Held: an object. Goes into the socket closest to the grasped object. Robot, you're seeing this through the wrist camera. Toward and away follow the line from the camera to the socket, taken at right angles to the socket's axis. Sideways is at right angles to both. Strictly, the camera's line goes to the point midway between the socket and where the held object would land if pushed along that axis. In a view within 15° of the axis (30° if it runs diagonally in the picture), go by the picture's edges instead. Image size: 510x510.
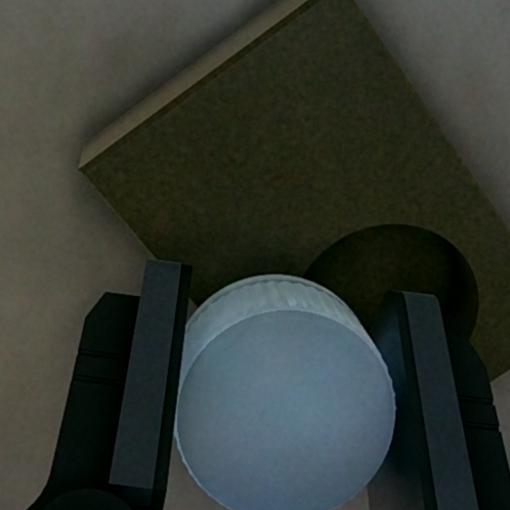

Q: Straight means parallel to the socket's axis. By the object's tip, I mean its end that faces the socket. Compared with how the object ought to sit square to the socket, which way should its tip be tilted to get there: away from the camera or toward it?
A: Toward it
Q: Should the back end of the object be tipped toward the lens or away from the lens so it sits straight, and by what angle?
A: Away from the lens, 12°
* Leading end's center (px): (272, 372)
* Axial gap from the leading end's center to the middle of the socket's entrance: 16.5 mm
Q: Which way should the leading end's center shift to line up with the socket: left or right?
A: Right
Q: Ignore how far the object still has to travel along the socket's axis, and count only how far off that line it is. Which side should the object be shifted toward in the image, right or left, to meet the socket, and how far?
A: Right, 20.5 mm
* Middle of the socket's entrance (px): (385, 312)
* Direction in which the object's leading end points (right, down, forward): [-0.06, -0.10, 0.99]
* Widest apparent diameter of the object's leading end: 201 px
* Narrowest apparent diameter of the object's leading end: 193 px
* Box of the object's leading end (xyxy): [171, 274, 372, 469]
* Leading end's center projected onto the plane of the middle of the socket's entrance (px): (260, 320)
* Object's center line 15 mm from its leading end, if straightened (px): (286, 431)
